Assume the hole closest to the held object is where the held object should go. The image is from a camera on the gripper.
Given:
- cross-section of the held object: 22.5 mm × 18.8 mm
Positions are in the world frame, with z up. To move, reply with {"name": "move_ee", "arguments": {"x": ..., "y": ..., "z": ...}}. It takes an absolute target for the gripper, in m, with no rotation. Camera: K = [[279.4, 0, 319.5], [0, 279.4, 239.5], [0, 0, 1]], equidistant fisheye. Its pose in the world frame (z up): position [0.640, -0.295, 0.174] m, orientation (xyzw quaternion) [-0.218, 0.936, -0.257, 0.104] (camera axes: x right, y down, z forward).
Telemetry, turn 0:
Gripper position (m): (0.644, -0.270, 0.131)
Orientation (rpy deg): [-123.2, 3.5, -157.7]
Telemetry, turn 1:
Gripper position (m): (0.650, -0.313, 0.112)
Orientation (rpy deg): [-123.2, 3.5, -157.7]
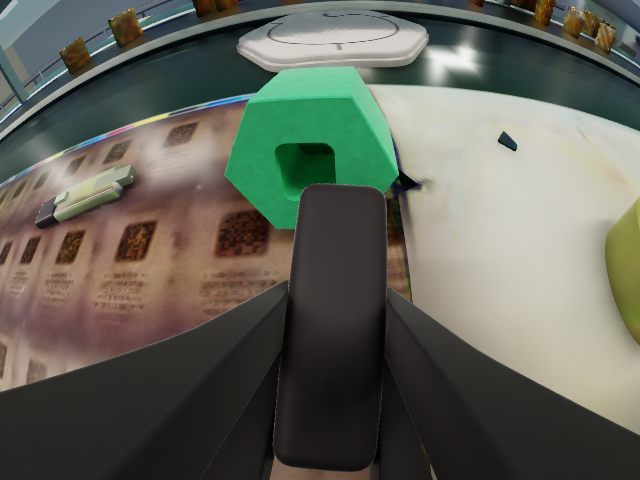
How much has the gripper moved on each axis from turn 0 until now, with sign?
(0.006, -0.043, -0.019)
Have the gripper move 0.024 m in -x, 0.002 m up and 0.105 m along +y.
{"name": "move_ee", "arguments": {"x": 0.626, "y": -0.208, "z": 0.114}}
